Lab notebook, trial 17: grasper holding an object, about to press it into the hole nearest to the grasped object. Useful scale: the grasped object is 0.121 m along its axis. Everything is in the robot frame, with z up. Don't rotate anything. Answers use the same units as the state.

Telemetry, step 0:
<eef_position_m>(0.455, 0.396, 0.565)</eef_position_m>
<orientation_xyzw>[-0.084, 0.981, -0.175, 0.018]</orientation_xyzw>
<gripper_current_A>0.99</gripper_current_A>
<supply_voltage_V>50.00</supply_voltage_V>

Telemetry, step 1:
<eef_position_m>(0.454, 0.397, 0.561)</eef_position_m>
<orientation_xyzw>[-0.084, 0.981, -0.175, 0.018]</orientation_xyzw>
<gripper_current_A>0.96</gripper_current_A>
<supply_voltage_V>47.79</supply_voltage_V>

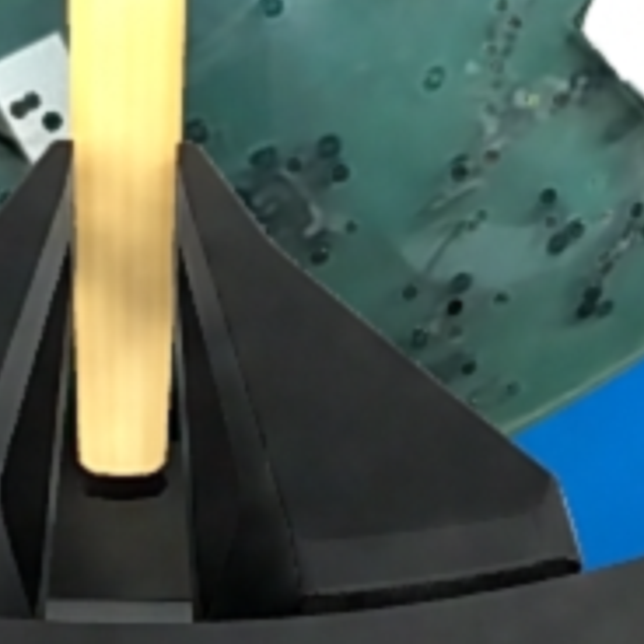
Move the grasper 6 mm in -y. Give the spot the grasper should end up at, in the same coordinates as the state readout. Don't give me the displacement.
(0.454, 0.391, 0.561)
